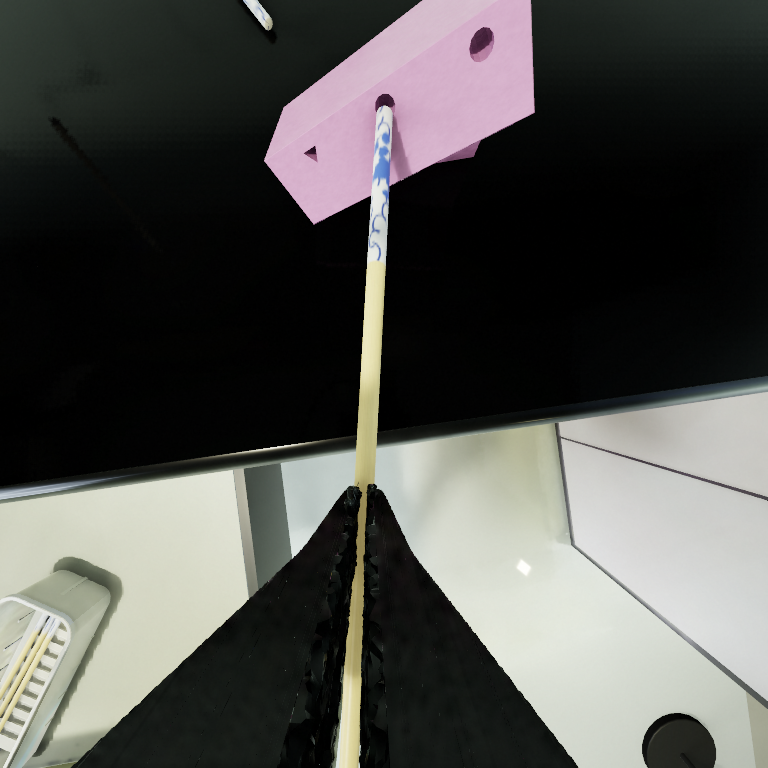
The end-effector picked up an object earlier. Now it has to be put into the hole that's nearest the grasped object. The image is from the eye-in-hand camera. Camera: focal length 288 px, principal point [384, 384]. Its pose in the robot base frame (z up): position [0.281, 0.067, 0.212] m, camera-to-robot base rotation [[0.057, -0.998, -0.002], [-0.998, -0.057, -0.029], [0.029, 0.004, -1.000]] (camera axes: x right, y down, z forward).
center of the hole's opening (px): [385, 107]
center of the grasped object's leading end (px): [384, 113]
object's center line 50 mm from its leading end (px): [379, 210]
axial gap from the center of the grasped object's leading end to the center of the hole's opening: 0.7 mm
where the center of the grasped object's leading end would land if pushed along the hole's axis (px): [384, 112]
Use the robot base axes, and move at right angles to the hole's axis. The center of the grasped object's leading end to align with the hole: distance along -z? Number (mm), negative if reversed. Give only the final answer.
-1.7
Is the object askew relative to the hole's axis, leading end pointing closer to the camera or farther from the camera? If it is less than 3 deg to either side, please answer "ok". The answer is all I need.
closer
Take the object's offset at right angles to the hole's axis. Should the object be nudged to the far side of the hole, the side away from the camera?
No
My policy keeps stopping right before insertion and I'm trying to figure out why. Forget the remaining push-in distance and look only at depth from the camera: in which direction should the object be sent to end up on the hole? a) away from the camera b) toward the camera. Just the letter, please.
b
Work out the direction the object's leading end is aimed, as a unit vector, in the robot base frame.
[0.98, 0.01, -0.21]
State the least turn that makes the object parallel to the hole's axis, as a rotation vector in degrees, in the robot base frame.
[0, 13, 0]
